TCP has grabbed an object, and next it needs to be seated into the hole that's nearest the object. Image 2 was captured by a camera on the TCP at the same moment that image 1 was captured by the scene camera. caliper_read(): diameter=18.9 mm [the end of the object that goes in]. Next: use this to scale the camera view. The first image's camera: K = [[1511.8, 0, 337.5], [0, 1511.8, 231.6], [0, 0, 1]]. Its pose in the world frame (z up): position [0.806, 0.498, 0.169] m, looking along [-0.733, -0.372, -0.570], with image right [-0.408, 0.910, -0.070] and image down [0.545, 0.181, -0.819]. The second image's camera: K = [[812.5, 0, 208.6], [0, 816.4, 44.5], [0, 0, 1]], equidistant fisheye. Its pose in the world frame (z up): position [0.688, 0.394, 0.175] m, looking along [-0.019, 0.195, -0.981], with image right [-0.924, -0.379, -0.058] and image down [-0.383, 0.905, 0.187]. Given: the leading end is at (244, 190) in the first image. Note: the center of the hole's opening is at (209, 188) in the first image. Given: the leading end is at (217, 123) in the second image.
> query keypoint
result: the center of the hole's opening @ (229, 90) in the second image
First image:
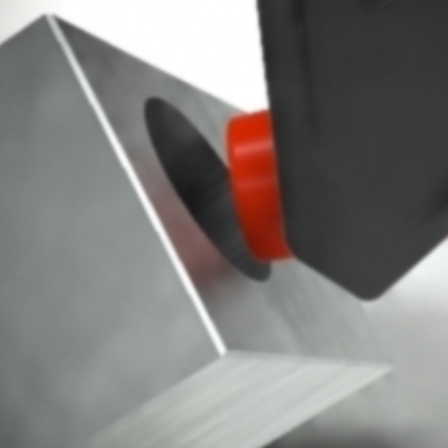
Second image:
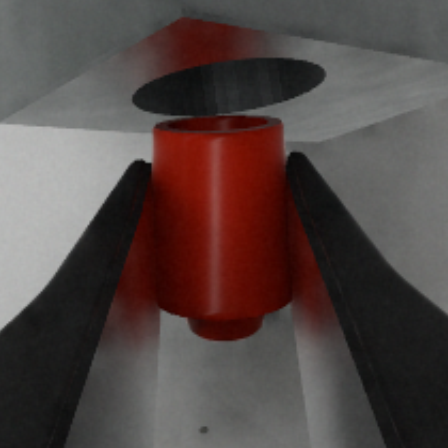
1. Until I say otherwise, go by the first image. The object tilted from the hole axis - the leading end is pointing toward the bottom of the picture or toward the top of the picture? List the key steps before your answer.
Leading end at (244, 190)
10 mm back along its center line: (330, 174)
If it were straight, that would be at (317, 144)
The difference has a component of 32.1 px toward the bottom of the picture
At about 8.84 px/mm, that's 32.1 / 8.84 = 3.6 mm
Its back end leans asin(3.6 / 10) = 21° that way, so its leading end points toward the top of the picture
So: up

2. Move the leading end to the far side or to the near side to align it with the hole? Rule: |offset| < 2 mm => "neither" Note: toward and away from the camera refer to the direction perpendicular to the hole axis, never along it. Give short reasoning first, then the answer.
The first image: leading end at (244, 190), hole at (209, 188)
The second image: leading end at (217, 123), hole at (229, 90)
Let g be the gap along the axis, d the offset away from the first image's camera, and s the offset downward in the first image
s ≈ 2.3 mm
In the first image it looks 3.3 mm out along the axis: 0.97 g + 0.26 d = 3.3
In the second image it looks -2.0 mm across the axis (right is positive): 0.9 d - 0.43 s = -2.0
Solving: g = 3.7 mm, d = -1.1 mm
So: neither

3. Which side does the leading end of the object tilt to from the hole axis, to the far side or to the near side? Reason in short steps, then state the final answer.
If it were straight, the object would be seen about 76° from end-on
It's seen about 81° from end-on
Its back end leans 81 - 76 = 5° to the far side, so its leading end points to the near side
So: near side
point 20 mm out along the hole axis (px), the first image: (354, 96)
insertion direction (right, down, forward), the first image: [-0.83, 0.52, 0.20]
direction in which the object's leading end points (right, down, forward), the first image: [-0.98, 0.18, 0.11]
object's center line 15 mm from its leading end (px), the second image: (222, 236)
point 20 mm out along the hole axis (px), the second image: (250, 246)
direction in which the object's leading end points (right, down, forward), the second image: [-0.04, -1.00, -0.04]
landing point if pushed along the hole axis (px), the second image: (214, 95)
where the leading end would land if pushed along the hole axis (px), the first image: (218, 207)

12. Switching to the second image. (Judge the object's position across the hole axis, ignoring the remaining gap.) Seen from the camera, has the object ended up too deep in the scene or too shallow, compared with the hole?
Too deep

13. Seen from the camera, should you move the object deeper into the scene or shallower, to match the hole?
Shallower
